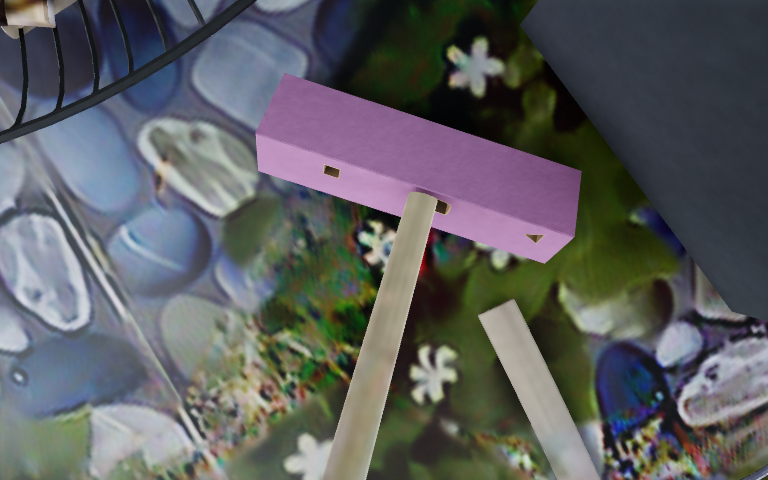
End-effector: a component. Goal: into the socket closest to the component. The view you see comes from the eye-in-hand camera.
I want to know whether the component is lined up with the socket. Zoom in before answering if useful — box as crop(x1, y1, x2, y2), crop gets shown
crop(320, 160, 510, 350)
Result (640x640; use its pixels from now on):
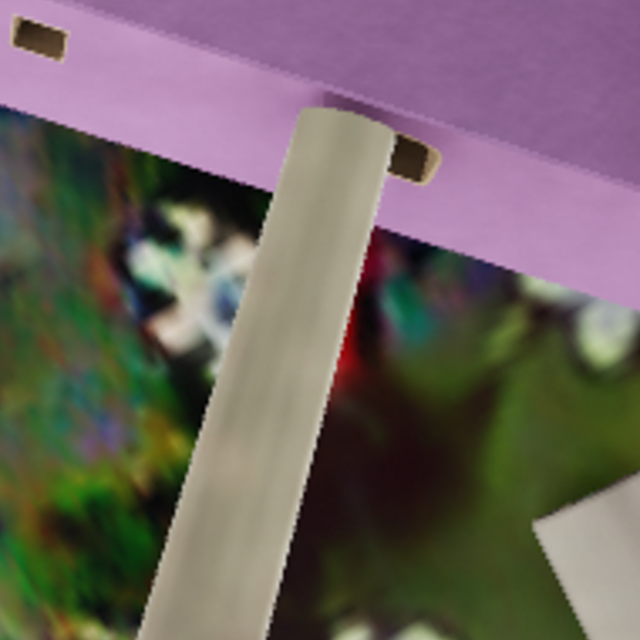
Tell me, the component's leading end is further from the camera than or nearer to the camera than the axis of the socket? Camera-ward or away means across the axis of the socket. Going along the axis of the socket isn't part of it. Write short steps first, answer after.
Leading end at (345, 130), socket at (383, 150)
Gap along the axis ≈ 2.1 mm
Pushed straight in, it lands at (350, 113)
Its miss has a component of 28.2 px nearer to the camera
Scale that way ≈ 5.47 px/mm
Offset = 28.2 / 5.47 = 5.2 mm
Final answer: nearer
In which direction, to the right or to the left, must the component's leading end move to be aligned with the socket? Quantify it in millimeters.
4.1 mm right
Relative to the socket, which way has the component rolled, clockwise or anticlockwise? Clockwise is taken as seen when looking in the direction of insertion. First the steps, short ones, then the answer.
Across its leading end, its midline runs from (297, 118) to (394, 143)
Matched to the socket, that would run from (298, 114) to (392, 146)
So it's rolled about 6° anticlockwise
Final answer: anticlockwise
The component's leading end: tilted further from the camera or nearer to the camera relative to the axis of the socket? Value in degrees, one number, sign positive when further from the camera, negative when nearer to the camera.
11
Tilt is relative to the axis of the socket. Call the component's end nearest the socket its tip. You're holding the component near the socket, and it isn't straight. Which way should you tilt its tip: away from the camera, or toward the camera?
toward
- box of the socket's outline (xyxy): [328, 123, 437, 181]
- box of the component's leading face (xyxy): [294, 101, 396, 164]
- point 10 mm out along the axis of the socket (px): (362, 234)
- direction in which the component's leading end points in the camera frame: [0.24, -0.75, 0.62]
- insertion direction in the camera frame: [0.26, -0.85, 0.46]
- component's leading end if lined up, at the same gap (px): (379, 168)
